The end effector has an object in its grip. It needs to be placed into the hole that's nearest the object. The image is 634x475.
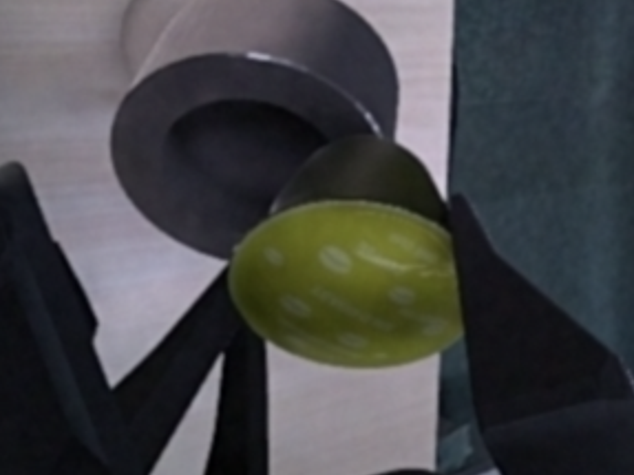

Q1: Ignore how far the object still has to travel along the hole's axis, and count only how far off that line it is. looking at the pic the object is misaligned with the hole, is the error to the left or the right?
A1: to the right
